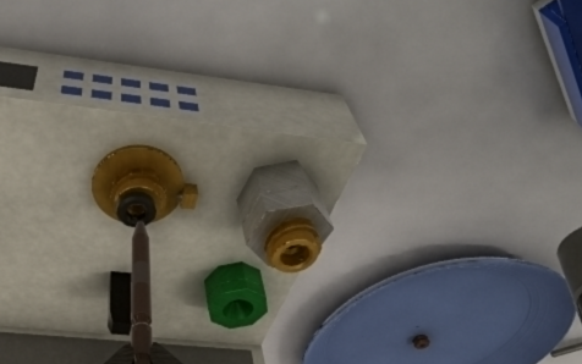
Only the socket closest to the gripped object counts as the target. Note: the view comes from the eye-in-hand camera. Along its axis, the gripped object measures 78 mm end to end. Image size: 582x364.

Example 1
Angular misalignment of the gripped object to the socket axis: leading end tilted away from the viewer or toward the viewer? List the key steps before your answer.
If it were straight, the gripped object would be seen about 40° from end-on
It's seen about 38° from end-on
Its back end leans 40 - 38 = 2° toward the viewer, so its leading end points away from the viewer
Answer: Away
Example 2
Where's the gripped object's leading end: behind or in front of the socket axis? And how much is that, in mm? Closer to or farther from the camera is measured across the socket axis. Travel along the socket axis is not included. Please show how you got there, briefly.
Leading end at [140, 223], socket at [136, 214]
Gap along the axis ≈ 6.5 mm
Pushed straight in, it lands at [140, 214]
Its miss has a component of 0.5 px away from the viewer
Scale that way ≈ 1.75 px/mm
Offset = 0.5 / 1.75 = 0.3 mm
Answer: 0.3 mm behind
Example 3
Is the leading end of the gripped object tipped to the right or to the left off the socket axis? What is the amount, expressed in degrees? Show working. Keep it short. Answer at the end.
Leading end at [140, 223]
50 mm back along its center line: [141, 306]
If it were straight, that would be at [142, 309]
The difference has a component of 1.4 px to the left
At about 2.61 px/mm, that's 1.4 / 2.61 = 0.5 mm
Its back end leans asin(0.5 / 50) = 1° that way, so its leading end points to the right
Answer: 1° right
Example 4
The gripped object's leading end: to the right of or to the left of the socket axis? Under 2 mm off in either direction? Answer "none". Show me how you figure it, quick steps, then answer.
Leading end at [140, 223], socket at [136, 214]
Gap along the axis ≈ 6.5 mm
Pushed straight in, it lands at [140, 214]
Its miss has a component of 3.4 px to the right
Scale that way ≈ 2.21 px/mm
Offset = 3.4 / 2.21 = 1.5 mm
Answer: none
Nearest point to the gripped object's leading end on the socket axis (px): [136, 223]
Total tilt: 2°
